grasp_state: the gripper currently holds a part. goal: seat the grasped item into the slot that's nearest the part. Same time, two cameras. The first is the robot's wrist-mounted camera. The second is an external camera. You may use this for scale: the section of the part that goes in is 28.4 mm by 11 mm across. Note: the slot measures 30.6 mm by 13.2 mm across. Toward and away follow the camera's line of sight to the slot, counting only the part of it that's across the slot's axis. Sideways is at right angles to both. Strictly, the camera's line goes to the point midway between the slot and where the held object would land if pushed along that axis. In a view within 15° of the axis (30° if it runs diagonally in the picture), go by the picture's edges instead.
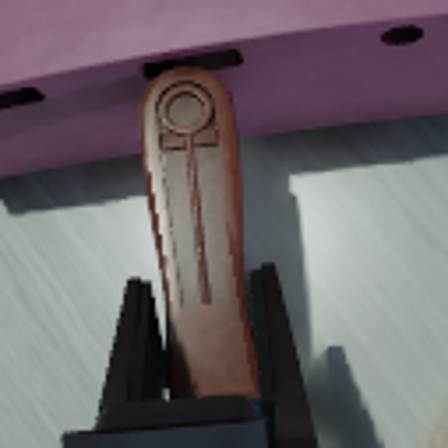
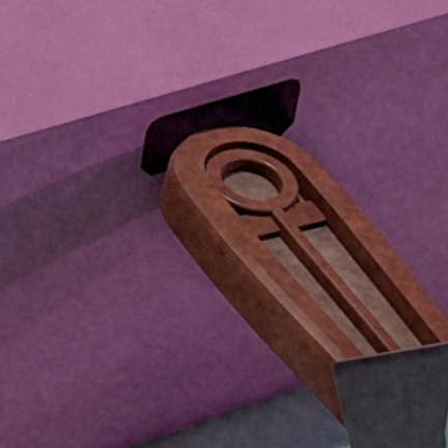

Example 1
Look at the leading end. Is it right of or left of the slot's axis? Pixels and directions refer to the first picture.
left
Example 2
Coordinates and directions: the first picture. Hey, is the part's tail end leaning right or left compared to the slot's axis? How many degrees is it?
right, 0.3°
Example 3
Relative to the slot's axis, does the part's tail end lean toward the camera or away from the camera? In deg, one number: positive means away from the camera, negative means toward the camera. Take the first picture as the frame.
-0.3
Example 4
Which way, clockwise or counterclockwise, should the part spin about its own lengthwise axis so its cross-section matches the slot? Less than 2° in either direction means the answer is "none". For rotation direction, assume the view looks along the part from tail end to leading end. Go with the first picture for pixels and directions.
counterclockwise
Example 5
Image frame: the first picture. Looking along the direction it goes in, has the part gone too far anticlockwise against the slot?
No
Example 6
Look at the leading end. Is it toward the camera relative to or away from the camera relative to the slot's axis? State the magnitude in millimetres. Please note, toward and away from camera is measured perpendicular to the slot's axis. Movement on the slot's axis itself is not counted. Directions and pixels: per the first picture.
away, 3.6 mm
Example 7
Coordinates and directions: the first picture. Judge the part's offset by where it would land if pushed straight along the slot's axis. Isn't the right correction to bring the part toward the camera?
Yes
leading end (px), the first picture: [182, 71]
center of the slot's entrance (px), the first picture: [190, 64]
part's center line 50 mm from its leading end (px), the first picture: [198, 231]
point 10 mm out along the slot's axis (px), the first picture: [193, 95]
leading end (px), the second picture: [203, 146]
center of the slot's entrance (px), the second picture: [221, 127]
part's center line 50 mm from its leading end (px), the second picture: [365, 340]
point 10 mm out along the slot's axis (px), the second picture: [252, 163]
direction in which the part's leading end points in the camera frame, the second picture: [-0.52, -0.59, 0.61]
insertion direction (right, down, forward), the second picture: [-0.52, -0.60, 0.61]
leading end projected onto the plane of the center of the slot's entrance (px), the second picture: [202, 145]
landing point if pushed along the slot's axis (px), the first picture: [182, 70]
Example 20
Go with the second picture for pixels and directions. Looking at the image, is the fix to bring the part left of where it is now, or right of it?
The fix is to bring it right.
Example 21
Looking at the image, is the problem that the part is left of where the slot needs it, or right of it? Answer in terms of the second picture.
It's left of it.
